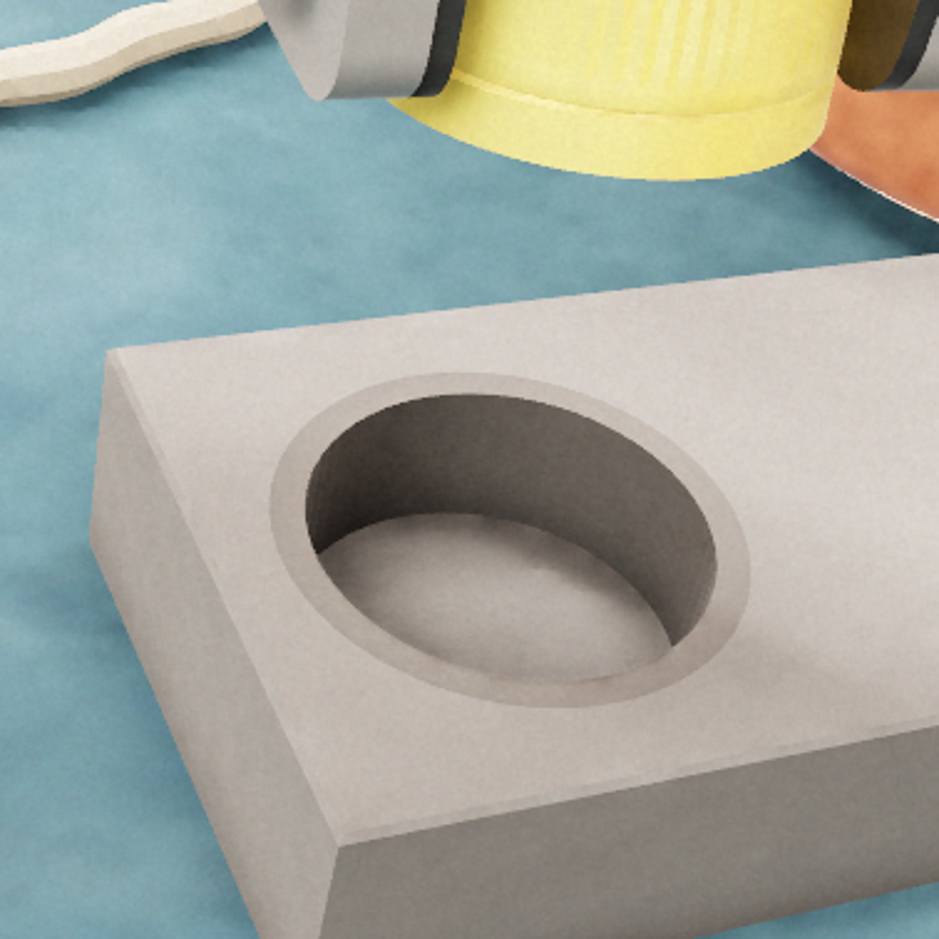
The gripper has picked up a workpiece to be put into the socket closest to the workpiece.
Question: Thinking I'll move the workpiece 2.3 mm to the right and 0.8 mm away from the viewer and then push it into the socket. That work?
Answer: No. Swing the workpiece's tail end 3.9° to the right and 9.3° toward the viewer, pivoting on its lower end. Then make that move, and push it straight in.
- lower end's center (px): [590, 74]
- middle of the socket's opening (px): [513, 529]
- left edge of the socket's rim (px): [309, 478]
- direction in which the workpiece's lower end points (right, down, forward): [-0.14, 0.80, 0.59]
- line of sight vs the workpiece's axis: 68.5°
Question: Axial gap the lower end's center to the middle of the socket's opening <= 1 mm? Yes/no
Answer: no
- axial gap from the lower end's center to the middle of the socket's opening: 37.8 mm
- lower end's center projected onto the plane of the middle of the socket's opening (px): [480, 529]
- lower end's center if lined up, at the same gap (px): [628, 76]
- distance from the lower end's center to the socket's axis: 2.5 mm
